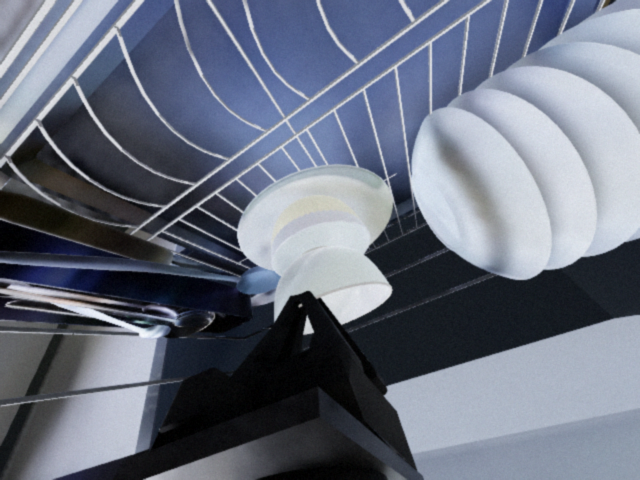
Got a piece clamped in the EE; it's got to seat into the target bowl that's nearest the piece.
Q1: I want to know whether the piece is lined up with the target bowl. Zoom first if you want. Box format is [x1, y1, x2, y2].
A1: [250, 170, 440, 360]
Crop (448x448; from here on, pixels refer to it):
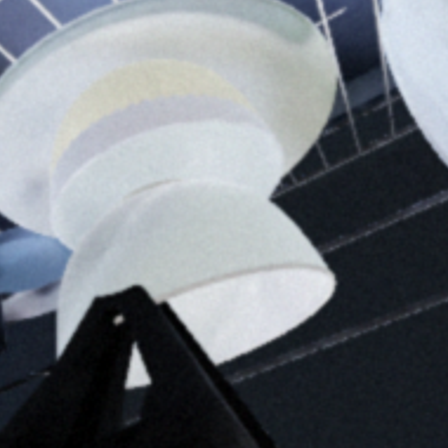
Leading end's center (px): (159,210)
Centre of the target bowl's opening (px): (171,200)
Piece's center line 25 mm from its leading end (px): (174,256)
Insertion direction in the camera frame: [-0.26, -0.78, 0.57]
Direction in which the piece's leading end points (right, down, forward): [-0.29, -0.77, 0.57]
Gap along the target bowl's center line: 2 mm
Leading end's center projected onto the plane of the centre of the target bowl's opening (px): (157,206)
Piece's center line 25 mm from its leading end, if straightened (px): (173,256)
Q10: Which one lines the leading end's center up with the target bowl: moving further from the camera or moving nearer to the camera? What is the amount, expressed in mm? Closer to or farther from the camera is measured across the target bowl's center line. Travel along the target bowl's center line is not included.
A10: Hard to tell from this view: probably between 9 mm nearer and 1 mm further. I'd look again from closer, or from another side.
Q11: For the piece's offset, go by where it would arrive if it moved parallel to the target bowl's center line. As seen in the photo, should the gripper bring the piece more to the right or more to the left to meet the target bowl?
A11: It should bring it more to the right.
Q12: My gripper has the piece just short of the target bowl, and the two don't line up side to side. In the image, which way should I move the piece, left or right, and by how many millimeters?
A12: Right, 7 mm
